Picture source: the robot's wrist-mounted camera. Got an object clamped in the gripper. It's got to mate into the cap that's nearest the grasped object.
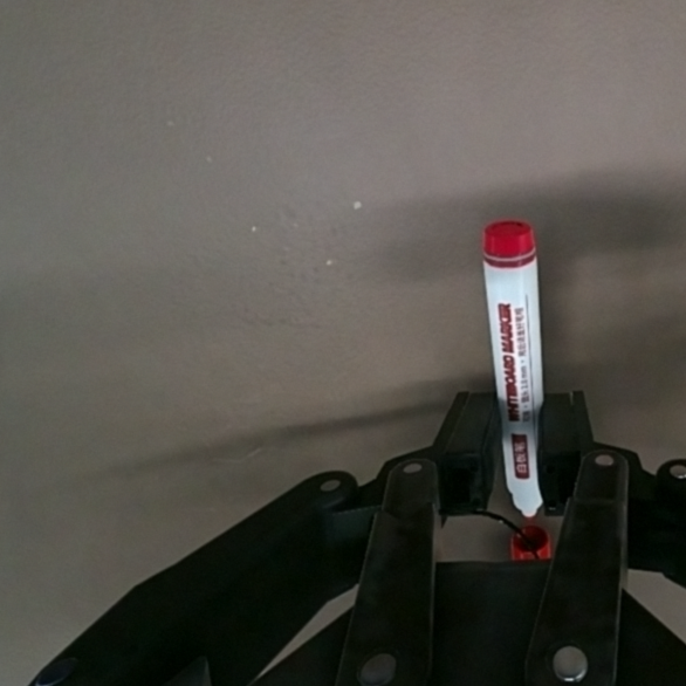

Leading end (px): (529, 518)
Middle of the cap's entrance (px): (530, 538)
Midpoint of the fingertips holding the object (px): (521, 417)
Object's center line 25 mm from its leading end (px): (527, 480)
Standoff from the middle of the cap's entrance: 9.1 mm
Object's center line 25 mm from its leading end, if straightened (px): (528, 468)
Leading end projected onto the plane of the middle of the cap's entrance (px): (530, 536)
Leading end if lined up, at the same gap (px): (529, 521)
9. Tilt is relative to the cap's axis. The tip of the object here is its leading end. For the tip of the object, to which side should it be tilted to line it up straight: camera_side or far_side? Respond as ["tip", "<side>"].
["tip", "camera_side"]
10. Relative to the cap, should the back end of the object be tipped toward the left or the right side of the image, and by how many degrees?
Toward the right side, 2 degrees
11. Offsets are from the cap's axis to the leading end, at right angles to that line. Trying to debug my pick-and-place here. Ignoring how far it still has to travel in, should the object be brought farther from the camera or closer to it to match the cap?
Closer
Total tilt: 15 deg
